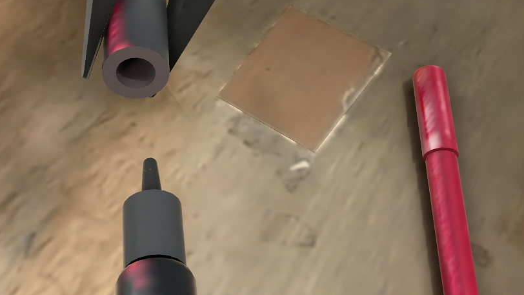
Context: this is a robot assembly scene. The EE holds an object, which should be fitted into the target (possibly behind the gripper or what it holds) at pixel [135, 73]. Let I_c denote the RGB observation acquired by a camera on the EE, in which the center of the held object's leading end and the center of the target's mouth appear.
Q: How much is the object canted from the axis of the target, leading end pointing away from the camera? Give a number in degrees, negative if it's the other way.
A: -1
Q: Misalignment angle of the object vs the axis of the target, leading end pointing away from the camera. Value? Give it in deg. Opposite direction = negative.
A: -1
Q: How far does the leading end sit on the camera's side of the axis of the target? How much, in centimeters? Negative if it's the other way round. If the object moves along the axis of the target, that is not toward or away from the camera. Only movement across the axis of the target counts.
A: -0.45
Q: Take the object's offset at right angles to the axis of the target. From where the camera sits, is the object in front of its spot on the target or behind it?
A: behind
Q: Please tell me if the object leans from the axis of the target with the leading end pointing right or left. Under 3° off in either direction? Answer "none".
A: none
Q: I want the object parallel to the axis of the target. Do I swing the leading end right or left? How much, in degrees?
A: Right, 1°
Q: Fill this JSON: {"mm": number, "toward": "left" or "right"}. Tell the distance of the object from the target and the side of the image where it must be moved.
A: {"mm": 3.0, "toward": "left"}
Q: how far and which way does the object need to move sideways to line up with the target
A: 3.0 mm left
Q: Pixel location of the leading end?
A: (149, 161)
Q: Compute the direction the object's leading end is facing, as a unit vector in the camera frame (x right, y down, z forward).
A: [-0.08, -0.73, 0.68]
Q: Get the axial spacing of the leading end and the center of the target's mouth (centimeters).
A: 2.34 cm
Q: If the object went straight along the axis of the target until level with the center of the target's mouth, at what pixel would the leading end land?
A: (149, 88)
